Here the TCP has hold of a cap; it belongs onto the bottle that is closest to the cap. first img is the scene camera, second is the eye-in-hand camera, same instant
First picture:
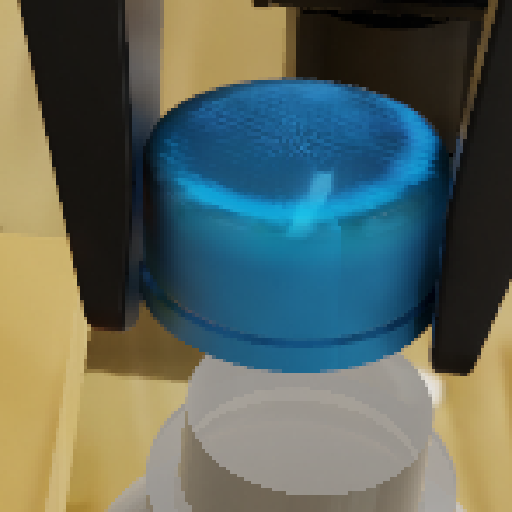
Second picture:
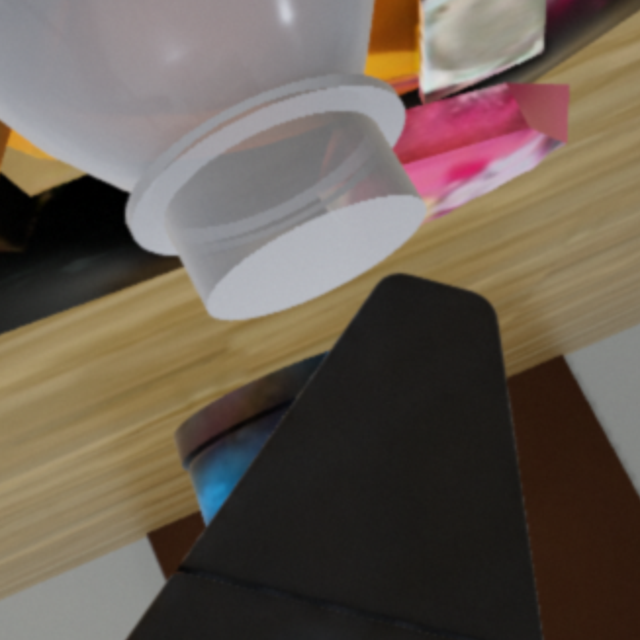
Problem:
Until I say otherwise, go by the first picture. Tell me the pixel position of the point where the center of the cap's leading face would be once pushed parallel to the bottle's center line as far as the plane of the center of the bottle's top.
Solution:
(285, 365)
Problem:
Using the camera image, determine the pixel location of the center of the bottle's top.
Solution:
(308, 402)
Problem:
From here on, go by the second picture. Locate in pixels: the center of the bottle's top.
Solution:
(317, 261)
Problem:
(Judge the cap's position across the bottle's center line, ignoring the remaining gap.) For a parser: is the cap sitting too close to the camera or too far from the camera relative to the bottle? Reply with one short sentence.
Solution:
It is too far from the camera.
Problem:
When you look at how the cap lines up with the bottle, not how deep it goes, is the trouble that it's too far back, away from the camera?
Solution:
Yes
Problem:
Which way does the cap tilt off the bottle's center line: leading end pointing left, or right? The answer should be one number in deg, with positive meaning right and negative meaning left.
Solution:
5
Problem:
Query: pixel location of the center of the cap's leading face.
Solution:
(317, 390)
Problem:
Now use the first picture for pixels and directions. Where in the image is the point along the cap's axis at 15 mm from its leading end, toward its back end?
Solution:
(294, 154)
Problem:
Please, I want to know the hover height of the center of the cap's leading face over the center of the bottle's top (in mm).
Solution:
12.5 mm
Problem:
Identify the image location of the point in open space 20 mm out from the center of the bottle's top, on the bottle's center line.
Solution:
(316, 256)
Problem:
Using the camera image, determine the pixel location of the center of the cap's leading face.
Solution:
(289, 277)
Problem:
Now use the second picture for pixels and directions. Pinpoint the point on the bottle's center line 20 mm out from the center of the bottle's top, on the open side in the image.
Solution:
(399, 428)
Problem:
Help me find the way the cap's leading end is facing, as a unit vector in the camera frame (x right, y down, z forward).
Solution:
[-0.33, -0.90, 0.27]
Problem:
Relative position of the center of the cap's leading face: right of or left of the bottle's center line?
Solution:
Left
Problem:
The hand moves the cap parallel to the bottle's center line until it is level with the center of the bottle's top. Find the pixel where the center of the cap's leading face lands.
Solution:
(269, 288)
